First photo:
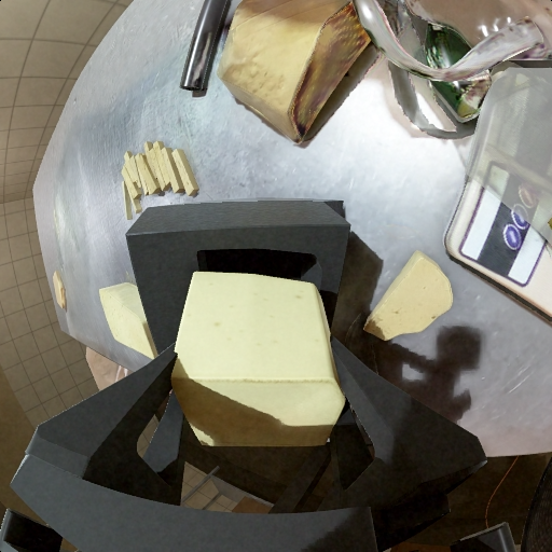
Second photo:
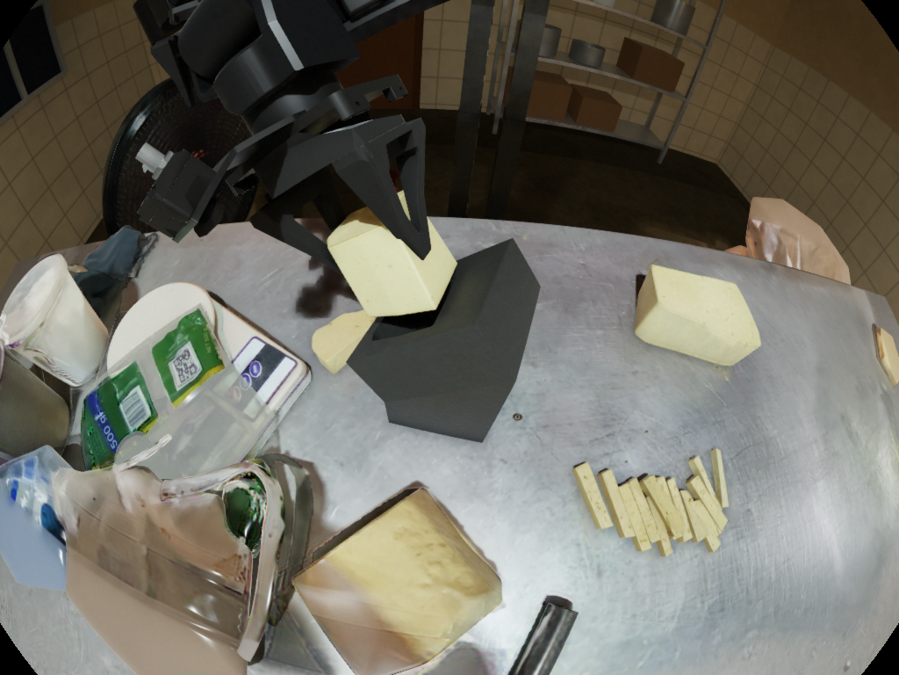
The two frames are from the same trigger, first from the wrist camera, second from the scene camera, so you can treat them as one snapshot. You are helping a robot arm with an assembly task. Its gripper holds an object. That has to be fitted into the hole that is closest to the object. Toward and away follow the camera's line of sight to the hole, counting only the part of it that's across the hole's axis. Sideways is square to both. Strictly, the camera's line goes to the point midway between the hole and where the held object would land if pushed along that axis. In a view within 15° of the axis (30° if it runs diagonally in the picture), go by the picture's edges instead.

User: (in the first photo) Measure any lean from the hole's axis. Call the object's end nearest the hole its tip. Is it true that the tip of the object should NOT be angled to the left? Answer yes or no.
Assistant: no
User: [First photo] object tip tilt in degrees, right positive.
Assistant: 9
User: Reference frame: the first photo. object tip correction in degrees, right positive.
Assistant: -9
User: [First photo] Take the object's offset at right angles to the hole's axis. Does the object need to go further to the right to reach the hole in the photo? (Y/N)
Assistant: Y
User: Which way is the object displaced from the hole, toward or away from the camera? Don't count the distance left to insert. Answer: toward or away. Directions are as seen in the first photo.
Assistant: away
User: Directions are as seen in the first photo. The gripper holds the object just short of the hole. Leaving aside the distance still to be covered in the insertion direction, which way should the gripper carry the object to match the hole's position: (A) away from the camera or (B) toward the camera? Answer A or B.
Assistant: B
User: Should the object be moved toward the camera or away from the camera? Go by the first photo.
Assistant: toward the camera
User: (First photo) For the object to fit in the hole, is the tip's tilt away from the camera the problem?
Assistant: Yes
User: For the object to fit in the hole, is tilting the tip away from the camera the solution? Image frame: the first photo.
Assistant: No
